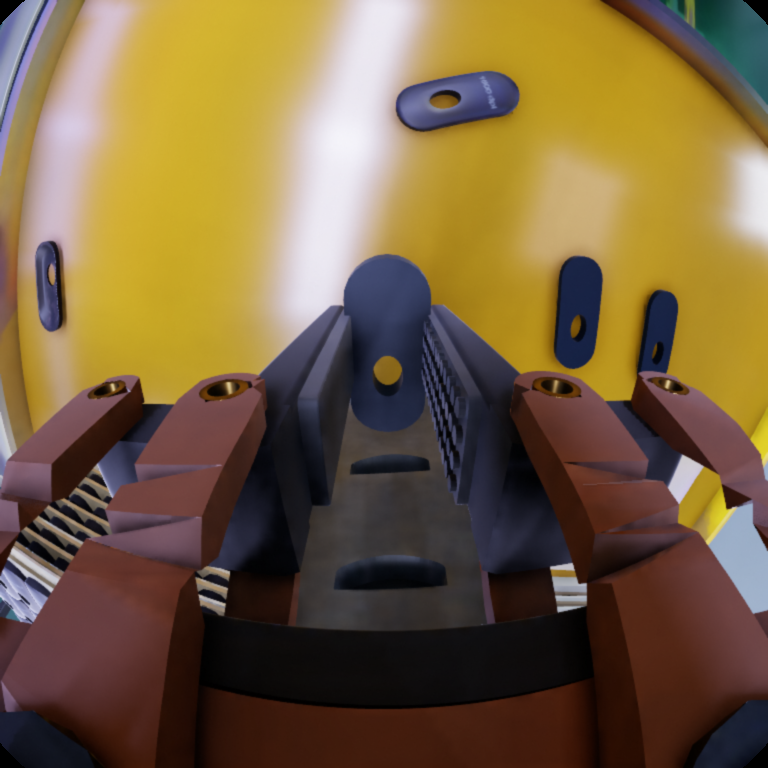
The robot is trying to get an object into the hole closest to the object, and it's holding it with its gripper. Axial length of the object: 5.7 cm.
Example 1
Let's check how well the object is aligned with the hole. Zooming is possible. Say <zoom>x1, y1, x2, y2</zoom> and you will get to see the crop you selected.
<zoom>280, 240, 580, 540</zoom>
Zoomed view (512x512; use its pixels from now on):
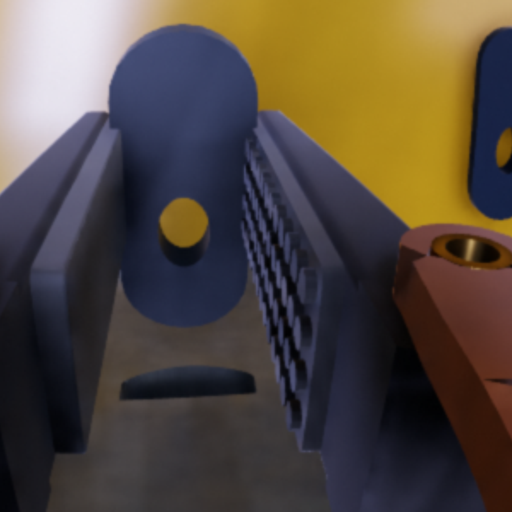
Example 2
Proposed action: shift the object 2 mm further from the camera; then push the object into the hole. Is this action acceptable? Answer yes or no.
No. That move goes the wrong way. Tilt the object's back end 3 degrees to the left and 10 degrees further from the camera, pivoting on its leading end. Shift the object 2 mm nearer to the camera. Then push it straight in.
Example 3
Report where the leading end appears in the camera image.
[184, 317]
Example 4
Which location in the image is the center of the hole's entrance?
[187, 381]
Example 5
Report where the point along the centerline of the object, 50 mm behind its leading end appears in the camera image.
[183, 69]
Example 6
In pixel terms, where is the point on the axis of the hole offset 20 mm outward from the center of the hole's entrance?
[180, 296]
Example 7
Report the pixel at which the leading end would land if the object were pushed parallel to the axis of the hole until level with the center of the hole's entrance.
[188, 376]
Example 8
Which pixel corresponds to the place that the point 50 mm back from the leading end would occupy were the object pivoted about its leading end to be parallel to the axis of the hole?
[163, 59]
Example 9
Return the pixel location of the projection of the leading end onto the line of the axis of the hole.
[182, 322]
